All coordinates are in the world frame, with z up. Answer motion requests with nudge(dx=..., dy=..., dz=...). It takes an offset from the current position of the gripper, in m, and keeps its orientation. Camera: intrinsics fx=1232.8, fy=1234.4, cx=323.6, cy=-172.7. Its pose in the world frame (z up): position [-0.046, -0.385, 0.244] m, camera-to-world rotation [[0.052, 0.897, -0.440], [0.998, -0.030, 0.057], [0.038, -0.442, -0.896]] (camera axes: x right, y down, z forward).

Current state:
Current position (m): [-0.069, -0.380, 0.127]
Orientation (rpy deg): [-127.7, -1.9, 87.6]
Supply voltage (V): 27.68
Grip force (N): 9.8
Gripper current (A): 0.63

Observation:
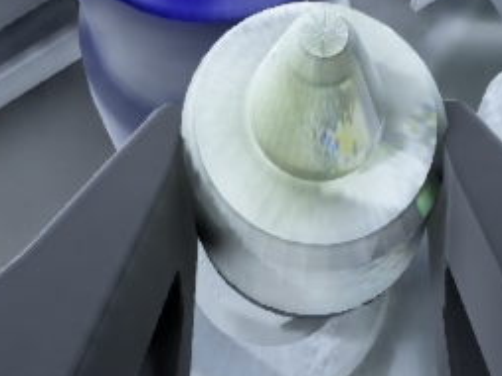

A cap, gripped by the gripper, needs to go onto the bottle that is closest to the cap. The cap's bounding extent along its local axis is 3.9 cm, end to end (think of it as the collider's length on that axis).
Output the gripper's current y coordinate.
-0.380
